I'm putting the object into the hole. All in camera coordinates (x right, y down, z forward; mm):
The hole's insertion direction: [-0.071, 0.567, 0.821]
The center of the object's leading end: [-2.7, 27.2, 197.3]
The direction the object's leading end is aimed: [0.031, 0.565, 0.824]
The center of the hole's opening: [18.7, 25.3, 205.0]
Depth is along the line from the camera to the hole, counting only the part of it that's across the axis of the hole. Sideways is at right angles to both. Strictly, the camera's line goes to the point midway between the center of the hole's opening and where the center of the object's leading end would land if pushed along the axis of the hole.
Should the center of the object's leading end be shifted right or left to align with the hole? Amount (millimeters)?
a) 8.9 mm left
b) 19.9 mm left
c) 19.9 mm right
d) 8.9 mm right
c
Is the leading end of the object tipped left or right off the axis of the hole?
right
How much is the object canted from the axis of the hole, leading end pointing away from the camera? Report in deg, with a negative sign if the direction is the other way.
1
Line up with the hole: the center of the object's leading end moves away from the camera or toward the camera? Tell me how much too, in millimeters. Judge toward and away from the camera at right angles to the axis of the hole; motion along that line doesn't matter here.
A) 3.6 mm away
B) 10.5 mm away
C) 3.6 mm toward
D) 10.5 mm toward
B
